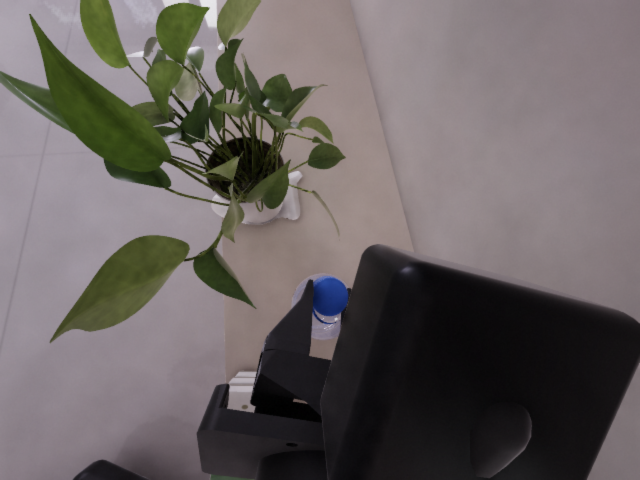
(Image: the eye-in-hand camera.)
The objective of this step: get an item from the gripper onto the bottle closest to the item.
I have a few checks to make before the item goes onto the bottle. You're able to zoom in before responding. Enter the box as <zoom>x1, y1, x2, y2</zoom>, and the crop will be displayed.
<zoom>280, 250, 380, 350</zoom>
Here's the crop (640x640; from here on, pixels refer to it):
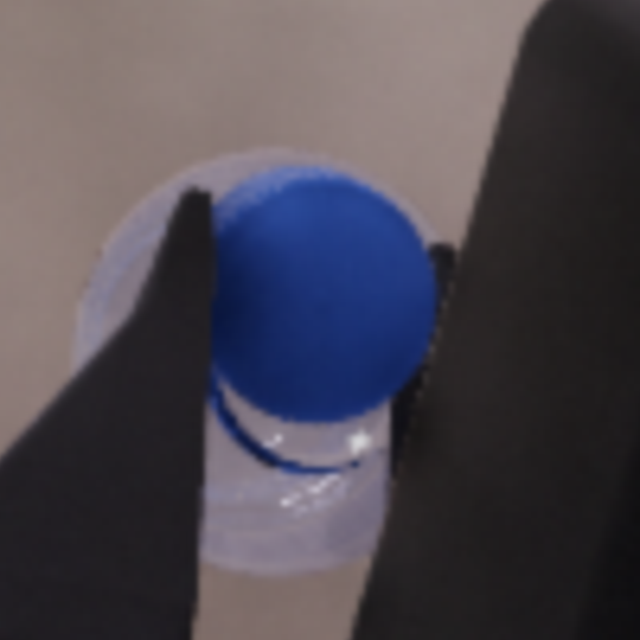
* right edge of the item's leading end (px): (415, 285)
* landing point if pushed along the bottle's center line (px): (293, 287)
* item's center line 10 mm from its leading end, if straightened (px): (311, 283)
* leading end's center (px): (300, 286)
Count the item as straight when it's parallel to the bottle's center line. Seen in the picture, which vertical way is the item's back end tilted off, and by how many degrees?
Down, 9°
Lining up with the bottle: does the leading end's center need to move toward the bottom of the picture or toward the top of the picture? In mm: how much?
down, 8.9 mm
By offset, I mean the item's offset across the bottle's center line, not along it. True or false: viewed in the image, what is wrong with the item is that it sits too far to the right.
False
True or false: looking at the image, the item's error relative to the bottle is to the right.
False
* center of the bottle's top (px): (324, 360)
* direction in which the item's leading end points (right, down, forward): [-0.16, 0.11, 0.98]
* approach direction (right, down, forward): [-0.10, 0.27, 0.96]
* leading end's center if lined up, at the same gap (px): (332, 361)
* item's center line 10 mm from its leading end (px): (316, 297)
